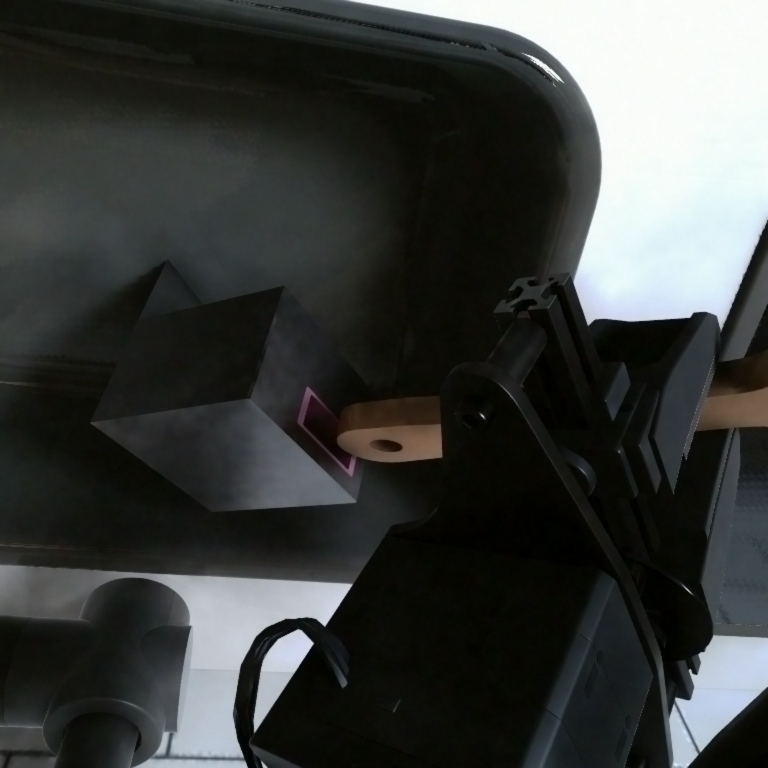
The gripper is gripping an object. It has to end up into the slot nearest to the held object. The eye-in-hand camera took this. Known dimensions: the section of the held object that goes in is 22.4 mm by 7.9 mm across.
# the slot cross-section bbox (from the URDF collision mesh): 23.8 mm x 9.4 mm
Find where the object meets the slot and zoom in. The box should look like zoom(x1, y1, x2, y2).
zoom(270, 310, 480, 520)
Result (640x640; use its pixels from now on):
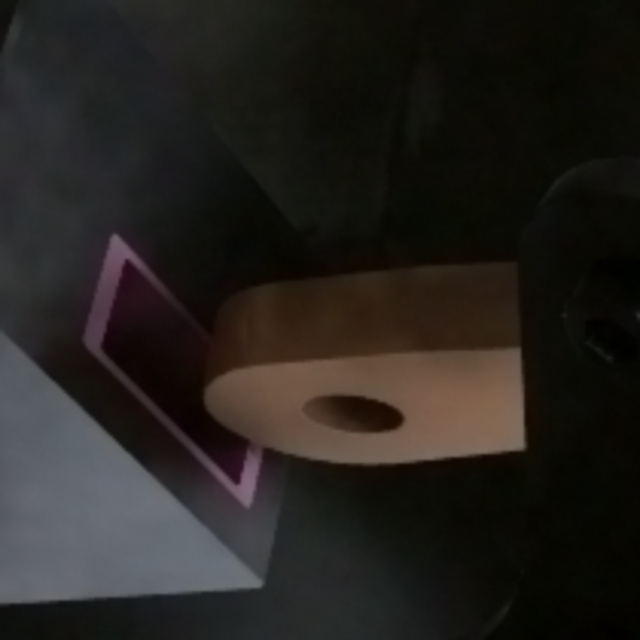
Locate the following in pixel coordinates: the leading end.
(231, 387)
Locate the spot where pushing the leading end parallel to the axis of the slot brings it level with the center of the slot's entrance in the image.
(214, 389)
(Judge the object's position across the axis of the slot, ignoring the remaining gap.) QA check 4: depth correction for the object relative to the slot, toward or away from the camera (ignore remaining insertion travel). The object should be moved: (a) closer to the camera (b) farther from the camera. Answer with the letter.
a
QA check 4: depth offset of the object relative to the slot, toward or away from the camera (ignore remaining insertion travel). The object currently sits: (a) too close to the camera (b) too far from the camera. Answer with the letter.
b
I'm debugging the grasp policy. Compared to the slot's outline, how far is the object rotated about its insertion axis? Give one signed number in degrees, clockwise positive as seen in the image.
-8°
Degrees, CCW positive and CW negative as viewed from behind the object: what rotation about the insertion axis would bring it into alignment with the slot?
-8°
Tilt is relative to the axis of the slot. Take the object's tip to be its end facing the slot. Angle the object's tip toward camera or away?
toward
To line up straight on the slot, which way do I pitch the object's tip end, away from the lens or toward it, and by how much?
Toward the lens, 4°
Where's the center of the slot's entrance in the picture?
(184, 375)
